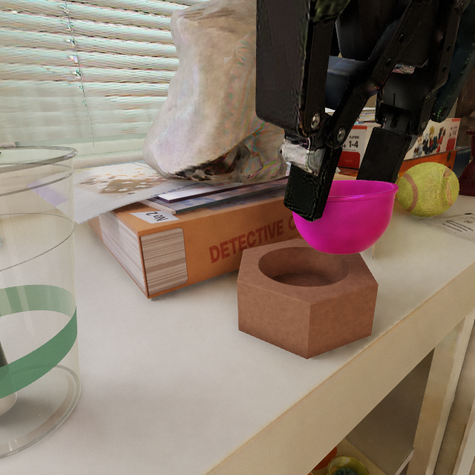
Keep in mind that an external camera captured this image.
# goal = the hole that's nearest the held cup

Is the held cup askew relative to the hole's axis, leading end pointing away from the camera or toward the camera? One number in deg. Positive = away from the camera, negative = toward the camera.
-3.8

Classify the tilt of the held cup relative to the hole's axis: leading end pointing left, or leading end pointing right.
Right

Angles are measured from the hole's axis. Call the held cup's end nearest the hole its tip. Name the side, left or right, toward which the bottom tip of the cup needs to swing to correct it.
left
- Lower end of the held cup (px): (340, 245)
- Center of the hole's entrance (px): (302, 264)
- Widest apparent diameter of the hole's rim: 92 px
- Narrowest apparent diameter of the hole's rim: 39 px
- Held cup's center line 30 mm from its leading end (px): (340, 195)
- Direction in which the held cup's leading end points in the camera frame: [0.08, 0.96, 0.28]
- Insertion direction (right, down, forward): [0.03, 0.93, 0.36]
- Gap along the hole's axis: 0.0142 m
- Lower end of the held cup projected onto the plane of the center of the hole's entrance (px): (338, 266)
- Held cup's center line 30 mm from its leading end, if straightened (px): (344, 196)
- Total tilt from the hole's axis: 5.6°
